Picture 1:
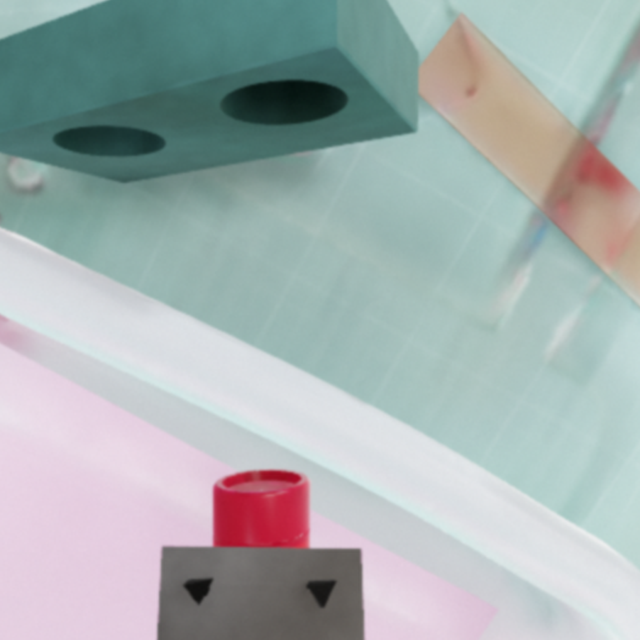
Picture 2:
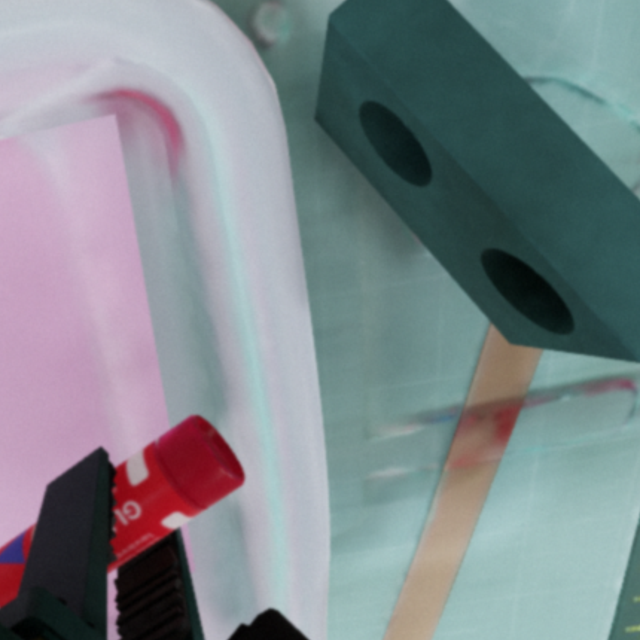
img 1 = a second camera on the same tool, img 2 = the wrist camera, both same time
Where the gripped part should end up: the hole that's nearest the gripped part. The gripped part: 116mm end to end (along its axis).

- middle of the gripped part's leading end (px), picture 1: (261, 479)
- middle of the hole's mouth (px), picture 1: (284, 104)
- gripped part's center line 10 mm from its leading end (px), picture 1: (263, 514)
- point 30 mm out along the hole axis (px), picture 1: (287, 238)
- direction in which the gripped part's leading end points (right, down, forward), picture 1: [-0.05, -0.99, -0.14]
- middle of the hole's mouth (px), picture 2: (524, 291)
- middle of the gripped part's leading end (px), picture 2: (219, 446)
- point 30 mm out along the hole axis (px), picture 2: (423, 358)
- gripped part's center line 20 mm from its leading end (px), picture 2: (172, 482)
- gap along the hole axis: 93.5 mm
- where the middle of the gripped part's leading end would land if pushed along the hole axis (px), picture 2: (489, 259)
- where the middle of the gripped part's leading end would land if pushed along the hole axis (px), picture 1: (247, 117)

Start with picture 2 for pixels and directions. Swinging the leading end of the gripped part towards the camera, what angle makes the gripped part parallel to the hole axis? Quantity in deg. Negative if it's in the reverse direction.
3

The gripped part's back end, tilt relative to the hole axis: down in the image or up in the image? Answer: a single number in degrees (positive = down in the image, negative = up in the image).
2

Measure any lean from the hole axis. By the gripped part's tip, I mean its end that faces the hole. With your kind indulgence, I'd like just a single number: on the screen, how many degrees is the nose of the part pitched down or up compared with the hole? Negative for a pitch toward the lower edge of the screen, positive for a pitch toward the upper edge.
+2°
